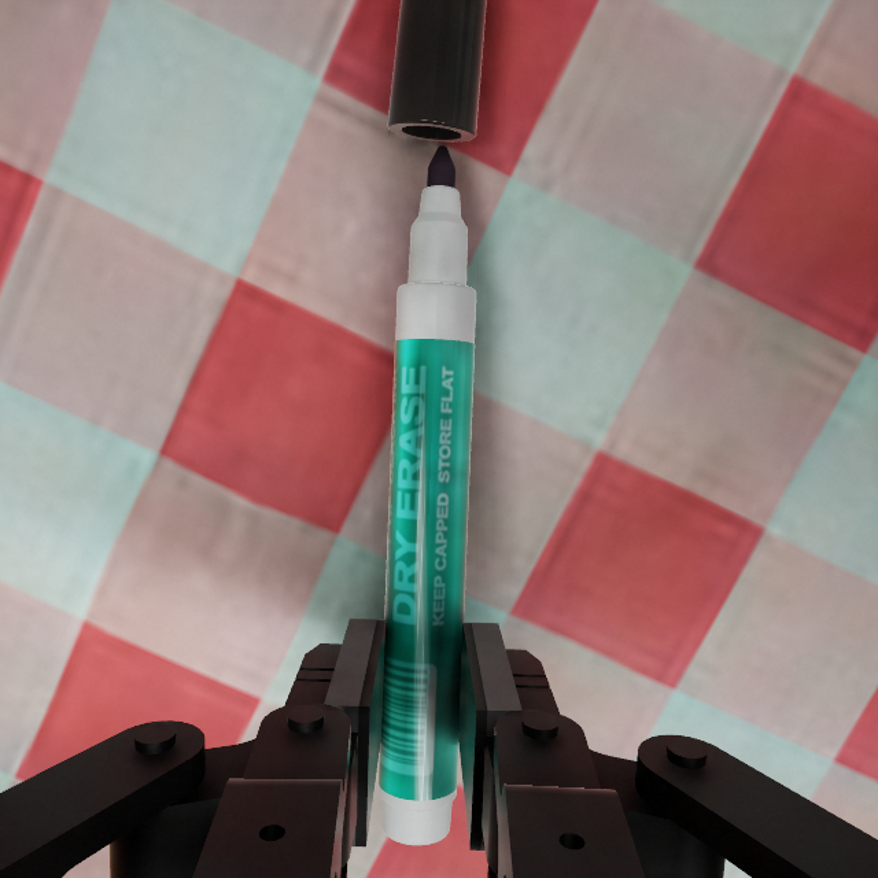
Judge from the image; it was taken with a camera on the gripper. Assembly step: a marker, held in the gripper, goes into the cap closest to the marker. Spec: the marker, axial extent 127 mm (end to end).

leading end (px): (442, 146)
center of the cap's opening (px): (431, 132)
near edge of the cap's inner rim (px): (431, 126)
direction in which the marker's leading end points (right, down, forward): [0.04, -1.00, -0.02]
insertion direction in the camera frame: [0.10, -0.98, -0.17]
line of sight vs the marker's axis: 71.1°
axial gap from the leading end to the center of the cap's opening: 2 mm
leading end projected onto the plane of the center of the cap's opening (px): (443, 134)

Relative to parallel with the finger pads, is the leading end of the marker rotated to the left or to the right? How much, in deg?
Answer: right, 0.2°

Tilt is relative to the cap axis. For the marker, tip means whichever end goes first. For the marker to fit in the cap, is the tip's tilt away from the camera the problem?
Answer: Yes

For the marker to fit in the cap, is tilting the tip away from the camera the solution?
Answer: No

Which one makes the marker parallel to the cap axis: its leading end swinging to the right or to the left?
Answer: right

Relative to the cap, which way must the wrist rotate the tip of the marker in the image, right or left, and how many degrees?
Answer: Right, 3.3 degrees

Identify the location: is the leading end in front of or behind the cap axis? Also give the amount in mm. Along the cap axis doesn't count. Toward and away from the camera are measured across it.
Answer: 0 mm
